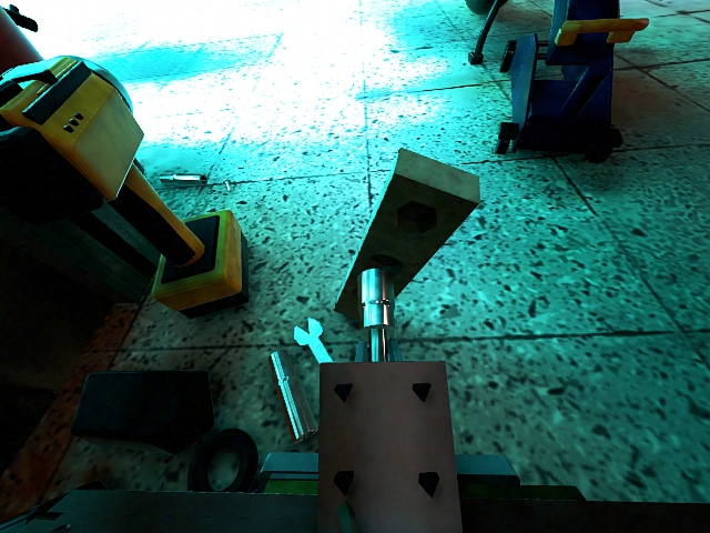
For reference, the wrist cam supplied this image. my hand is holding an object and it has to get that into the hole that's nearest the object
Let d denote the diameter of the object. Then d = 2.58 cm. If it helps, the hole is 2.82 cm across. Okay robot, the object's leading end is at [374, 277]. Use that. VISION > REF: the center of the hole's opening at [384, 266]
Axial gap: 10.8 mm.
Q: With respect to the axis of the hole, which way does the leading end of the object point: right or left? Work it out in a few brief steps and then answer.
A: Leading end at [374, 277]
50 mm back along its center line: [378, 343]
If it were straight, that would be at [360, 341]
The difference has a component of 18.3 px right
At about 1.56 px/mm, that's 18.3 / 1.56 = 11.7 mm
Its tail end leans asin(11.7 / 50) = 14° that way, so its leading end points left
Answer: Left
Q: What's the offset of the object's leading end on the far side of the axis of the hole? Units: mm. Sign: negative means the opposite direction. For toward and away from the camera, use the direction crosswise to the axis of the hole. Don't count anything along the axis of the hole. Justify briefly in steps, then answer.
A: Leading end at [374, 277], hole at [384, 266]
Gap along the axis ≈ 10.8 mm
Pushed straight in, it lands at [377, 266]
Its miss has a component of 1.7 px away from the camera
Scale that way ≈ 0.74 px/mm
Offset = 1.7 / 0.74 = 2.3 mm
Answer: +2.3
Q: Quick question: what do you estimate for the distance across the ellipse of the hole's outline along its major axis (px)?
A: 37
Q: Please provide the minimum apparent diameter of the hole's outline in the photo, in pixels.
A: 21
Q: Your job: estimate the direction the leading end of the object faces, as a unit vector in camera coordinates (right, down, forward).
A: [0.00, -0.82, 0.58]
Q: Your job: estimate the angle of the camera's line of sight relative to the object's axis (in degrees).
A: 57
